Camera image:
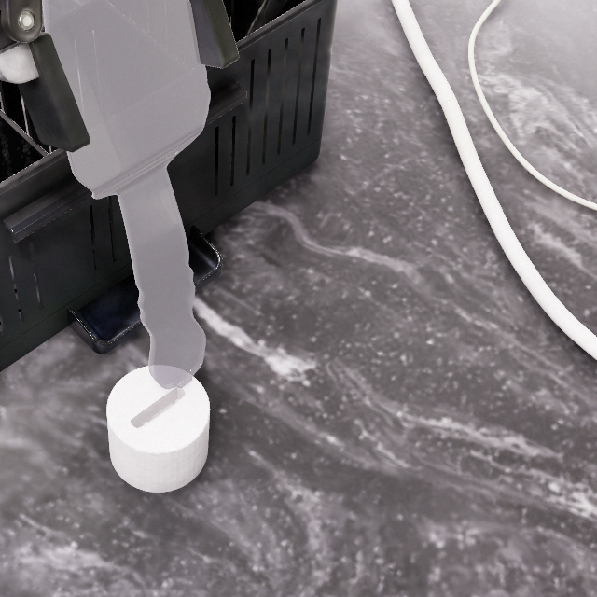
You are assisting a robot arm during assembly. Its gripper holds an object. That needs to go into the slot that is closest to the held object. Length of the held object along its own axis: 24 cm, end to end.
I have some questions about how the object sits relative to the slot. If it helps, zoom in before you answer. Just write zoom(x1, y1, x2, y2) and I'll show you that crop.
zoom(110, 180, 380, 450)
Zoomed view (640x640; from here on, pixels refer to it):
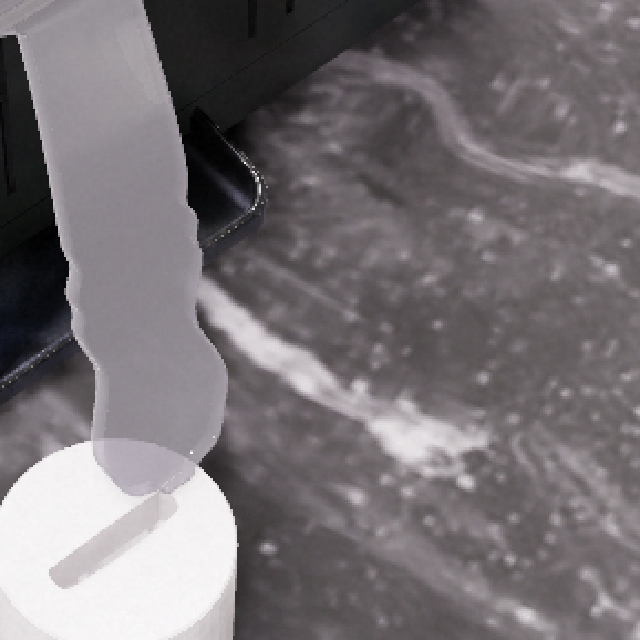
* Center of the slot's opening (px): (115, 540)
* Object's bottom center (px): (176, 485)
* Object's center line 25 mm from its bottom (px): (158, 386)
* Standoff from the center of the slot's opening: 0.8 mm
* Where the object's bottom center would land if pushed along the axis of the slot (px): (176, 487)
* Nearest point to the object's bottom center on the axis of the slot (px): (115, 538)
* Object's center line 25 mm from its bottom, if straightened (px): (178, 406)

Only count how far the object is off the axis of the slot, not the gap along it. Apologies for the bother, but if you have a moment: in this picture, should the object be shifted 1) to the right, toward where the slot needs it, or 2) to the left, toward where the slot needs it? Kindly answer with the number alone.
2

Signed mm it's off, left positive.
-10.5 mm

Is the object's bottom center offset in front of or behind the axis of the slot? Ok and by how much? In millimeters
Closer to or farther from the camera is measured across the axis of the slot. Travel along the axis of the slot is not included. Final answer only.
Behind, 10.5 mm

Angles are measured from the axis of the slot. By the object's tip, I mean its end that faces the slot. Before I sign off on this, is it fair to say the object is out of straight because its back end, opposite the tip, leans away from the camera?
Yes

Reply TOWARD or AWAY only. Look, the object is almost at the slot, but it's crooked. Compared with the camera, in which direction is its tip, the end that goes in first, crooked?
TOWARD

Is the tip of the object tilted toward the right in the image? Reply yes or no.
yes
